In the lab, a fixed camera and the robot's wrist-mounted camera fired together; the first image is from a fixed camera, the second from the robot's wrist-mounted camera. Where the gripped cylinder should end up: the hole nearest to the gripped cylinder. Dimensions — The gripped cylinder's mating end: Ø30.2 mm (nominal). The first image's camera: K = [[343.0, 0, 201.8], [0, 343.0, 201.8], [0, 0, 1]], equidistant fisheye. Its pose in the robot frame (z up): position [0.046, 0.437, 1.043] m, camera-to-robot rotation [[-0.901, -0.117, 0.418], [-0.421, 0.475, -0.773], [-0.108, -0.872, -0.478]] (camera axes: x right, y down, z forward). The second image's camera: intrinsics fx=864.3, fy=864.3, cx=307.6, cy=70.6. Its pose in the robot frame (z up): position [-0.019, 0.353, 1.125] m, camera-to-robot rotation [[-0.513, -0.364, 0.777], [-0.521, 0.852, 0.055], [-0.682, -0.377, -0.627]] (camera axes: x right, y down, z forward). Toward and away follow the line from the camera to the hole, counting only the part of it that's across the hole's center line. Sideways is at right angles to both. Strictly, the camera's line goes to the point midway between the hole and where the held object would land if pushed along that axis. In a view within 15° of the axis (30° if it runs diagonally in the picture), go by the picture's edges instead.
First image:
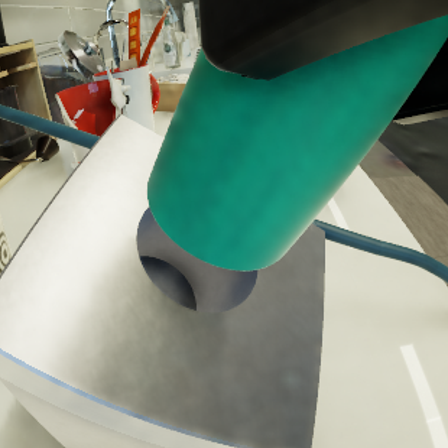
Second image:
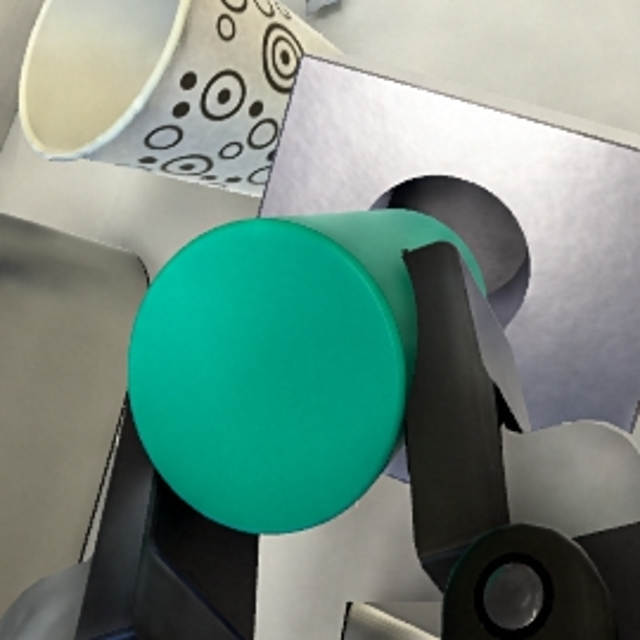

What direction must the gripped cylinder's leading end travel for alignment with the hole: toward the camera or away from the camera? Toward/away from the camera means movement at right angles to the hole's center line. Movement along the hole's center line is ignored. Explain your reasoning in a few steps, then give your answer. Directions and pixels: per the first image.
The first image: leading end at [221, 207], hole at [201, 248]
The second image: leading end at [396, 301], hole at [439, 262]
Let g be the gap along the axis, d the offset away from the first image's camera, and s the offset to the right in the first image
s ≈ -2.7 mm
In the first image it looks 8.3 mm out along the axis: 0.64 g + 0.77 d + 0.02 s = 8.3
In the second image it looks 8.8 mm out along the axis: 0.24 g - 0.95 d + 0.18 s = 8.8
Solving: g = 19.0 mm, d = -5.0 mm
Final answer: away

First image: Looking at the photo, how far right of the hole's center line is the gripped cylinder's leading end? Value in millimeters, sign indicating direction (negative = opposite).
-2.7

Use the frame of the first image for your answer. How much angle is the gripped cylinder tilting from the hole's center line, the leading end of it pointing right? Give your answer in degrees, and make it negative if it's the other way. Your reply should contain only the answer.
9

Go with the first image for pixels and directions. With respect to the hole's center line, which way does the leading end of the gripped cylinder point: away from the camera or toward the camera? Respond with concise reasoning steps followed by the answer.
If it were straight, the gripped cylinder would be seen about 47° from end-on
It's seen about 52° from end-on
Its tail end leans 52 - 47 = 5° away from the camera, so its leading end points toward the camera
Final answer: toward
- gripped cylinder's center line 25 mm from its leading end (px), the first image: [285, 95]
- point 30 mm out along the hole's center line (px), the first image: [275, 169]
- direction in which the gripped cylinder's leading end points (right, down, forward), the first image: [-0.36, 0.69, 0.63]
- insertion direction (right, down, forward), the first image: [-0.44, 0.56, 0.70]
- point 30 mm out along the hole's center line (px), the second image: [418, 306]
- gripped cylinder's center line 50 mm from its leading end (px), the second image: [289, 351]
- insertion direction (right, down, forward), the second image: [0.25, -0.01, 0.97]
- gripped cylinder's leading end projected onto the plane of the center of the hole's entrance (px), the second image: [411, 274]
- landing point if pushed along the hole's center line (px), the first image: [181, 252]
